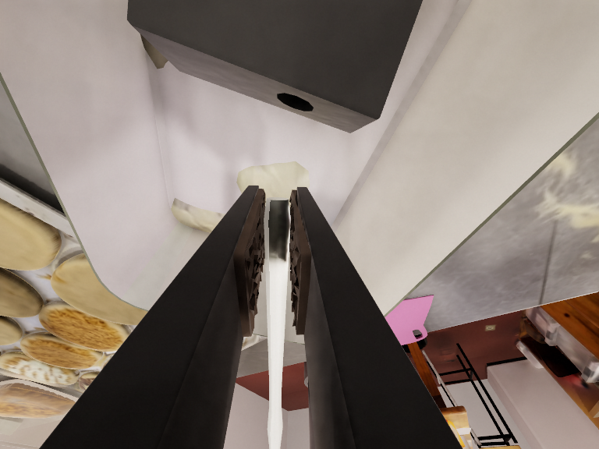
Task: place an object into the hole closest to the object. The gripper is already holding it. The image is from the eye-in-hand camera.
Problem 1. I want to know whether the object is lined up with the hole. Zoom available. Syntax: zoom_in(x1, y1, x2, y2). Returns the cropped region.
zoom_in(150, 20, 430, 300)
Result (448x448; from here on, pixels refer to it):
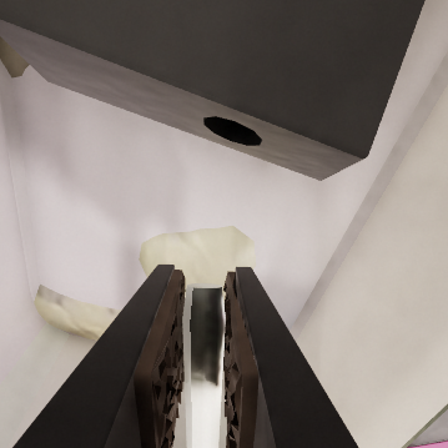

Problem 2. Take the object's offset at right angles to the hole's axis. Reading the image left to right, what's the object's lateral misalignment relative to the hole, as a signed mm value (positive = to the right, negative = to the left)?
+2.5 mm

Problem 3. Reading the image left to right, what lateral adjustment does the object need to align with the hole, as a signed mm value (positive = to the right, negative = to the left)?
-2.5 mm

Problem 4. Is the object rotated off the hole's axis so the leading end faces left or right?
left

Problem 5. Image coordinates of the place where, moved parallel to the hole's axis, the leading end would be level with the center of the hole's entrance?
(244, 139)

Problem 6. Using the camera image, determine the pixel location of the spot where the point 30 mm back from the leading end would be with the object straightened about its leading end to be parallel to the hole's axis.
(172, 403)

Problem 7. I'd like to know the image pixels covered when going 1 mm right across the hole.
5.3

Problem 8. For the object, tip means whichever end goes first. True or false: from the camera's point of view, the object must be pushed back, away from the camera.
False

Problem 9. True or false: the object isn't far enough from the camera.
False

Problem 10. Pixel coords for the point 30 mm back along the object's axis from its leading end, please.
(202, 407)

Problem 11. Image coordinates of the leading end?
(204, 285)

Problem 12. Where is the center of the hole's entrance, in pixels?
(232, 132)

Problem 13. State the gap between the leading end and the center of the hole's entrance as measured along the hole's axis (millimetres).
30.1 mm

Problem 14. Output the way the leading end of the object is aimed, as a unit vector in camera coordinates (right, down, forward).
[0.04, -0.96, -0.26]

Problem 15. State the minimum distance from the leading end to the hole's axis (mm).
3.1 mm
